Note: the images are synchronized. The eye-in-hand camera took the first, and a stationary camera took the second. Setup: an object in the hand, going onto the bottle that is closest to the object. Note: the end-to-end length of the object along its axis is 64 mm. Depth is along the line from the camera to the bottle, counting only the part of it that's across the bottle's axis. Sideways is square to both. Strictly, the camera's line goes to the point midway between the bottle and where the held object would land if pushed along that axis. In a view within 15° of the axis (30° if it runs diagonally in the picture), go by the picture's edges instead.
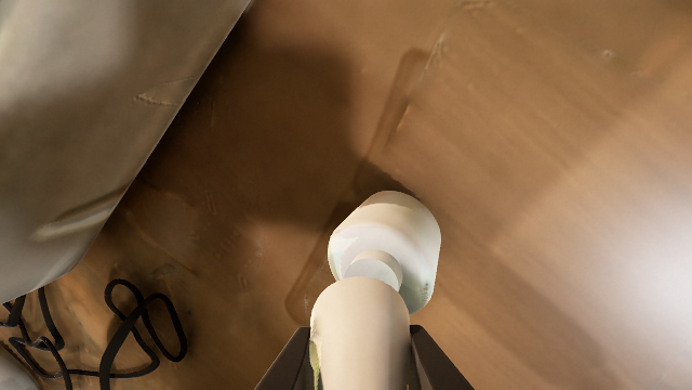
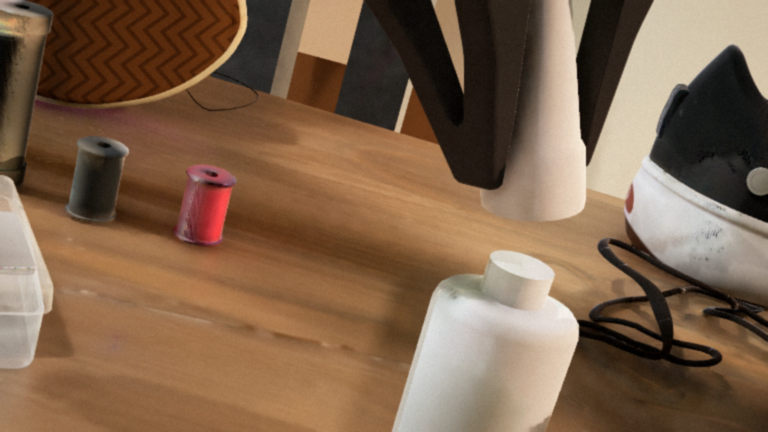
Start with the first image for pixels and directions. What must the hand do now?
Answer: Tilt the object's tail end 15° to the left, pivoting on its leading end. Move the object 1.5 mm to the left and 2.2 mm toward the viewer. Then push it straight on.
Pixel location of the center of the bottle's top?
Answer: (370, 284)
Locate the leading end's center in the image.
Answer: (360, 317)
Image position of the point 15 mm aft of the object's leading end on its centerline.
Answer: (359, 357)
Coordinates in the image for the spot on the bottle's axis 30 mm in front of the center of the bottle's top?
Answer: (341, 338)
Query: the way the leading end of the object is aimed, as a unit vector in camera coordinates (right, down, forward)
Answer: [0.03, -0.34, 0.94]
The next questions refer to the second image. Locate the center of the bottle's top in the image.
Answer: (522, 264)
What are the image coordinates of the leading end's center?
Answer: (532, 203)
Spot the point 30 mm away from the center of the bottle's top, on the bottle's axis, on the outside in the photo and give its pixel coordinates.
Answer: (562, 145)
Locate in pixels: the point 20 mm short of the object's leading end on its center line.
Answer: (536, 120)
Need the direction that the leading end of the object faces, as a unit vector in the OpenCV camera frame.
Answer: [0.00, 0.94, 0.34]
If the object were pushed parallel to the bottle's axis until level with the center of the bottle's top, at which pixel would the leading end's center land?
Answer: (514, 259)
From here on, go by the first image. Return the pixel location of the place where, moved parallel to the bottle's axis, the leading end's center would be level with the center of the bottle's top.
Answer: (371, 293)
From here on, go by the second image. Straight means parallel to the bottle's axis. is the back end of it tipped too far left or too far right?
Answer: left
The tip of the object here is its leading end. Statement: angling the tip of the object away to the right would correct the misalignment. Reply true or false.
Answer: false
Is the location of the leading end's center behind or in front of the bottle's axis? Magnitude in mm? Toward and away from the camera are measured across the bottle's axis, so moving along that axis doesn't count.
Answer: behind, 1.6 mm
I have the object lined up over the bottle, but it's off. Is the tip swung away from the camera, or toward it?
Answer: Away from the camera.
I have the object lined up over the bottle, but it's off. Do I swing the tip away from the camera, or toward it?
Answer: Toward the camera.
